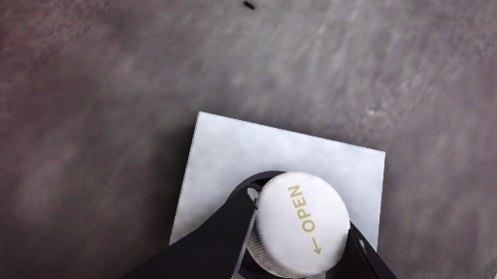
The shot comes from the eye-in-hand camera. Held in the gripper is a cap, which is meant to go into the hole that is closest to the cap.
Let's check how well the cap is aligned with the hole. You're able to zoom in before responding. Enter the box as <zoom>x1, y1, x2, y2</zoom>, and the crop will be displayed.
<zoom>200, 69, 410, 279</zoom>
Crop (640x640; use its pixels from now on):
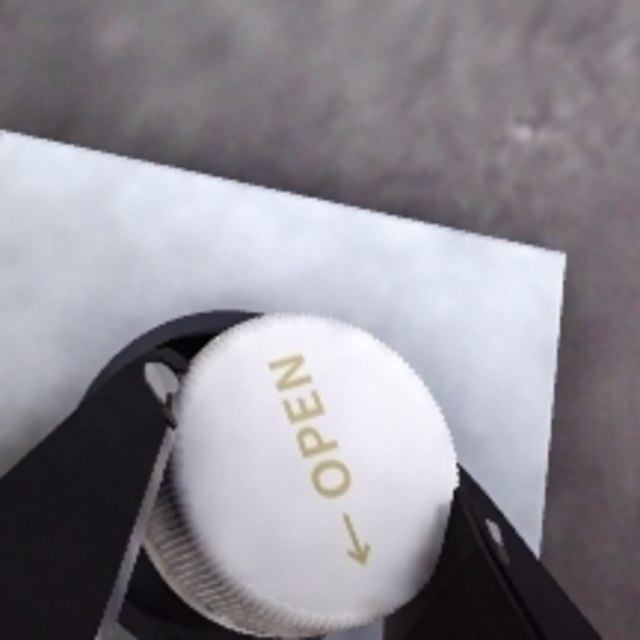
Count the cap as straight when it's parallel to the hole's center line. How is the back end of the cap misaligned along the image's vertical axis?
Tilted up
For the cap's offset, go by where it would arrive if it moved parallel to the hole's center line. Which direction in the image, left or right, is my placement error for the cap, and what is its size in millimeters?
Right, 2 mm
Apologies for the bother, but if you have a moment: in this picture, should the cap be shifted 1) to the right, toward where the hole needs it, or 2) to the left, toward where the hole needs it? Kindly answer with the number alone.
2
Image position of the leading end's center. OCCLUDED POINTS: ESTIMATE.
(265, 486)
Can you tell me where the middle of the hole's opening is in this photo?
(233, 482)
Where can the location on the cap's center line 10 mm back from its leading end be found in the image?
(299, 469)
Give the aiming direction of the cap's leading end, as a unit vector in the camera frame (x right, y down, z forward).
[-0.23, 0.41, 0.88]
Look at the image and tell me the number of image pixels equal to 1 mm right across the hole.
8.7
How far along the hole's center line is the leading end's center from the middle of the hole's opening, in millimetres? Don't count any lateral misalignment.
Hard to tell when looking along the axis: roughly 0 to 10 mm. A look from the side would help.
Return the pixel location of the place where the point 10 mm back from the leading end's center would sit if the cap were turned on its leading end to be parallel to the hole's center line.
(292, 493)
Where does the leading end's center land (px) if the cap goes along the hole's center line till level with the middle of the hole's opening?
(253, 483)
